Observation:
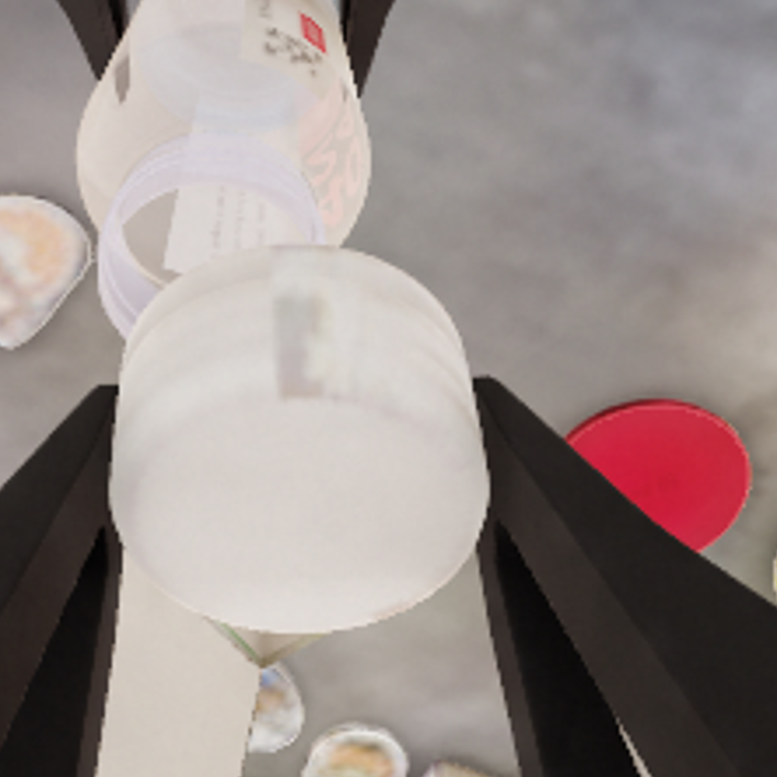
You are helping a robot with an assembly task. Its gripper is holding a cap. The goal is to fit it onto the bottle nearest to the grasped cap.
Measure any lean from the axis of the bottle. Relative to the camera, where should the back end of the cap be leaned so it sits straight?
Toward the camera

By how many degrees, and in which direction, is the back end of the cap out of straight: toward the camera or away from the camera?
7°, away from the camera

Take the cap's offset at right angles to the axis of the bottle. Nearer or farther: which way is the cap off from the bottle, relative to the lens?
Nearer

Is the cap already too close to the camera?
Yes

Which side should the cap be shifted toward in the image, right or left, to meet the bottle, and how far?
Left, 11.9 mm
